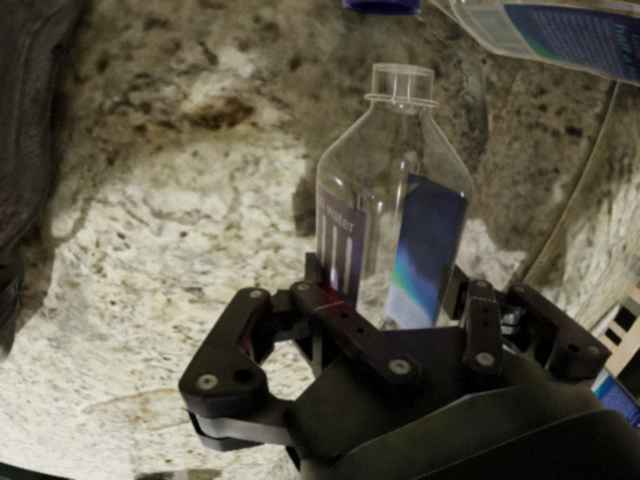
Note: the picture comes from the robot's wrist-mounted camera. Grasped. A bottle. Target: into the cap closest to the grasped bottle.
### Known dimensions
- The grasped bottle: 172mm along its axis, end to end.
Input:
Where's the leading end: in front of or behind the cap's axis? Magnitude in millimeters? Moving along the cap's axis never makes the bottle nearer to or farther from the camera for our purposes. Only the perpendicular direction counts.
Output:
Unclear from this view: probably between 1.0 mm behind and 11.0 mm behind. A closer look or another angle would help.

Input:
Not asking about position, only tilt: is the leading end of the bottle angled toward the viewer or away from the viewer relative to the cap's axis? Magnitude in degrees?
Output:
6° away

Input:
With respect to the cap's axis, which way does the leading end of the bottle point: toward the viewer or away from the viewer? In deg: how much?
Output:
6° away

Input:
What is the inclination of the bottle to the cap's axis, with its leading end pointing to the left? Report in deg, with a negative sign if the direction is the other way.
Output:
0

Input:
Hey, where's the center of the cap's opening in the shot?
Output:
(382, 8)

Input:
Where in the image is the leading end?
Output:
(403, 67)

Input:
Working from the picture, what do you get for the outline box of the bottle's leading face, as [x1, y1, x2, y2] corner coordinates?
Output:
[373, 63, 433, 71]

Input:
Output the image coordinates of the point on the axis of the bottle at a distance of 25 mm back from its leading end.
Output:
(399, 124)

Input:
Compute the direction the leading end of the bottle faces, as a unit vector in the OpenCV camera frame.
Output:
[0.03, -0.89, -0.46]

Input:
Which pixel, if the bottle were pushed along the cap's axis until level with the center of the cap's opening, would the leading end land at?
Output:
(406, 11)

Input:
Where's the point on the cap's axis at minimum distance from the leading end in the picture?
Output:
(379, 65)
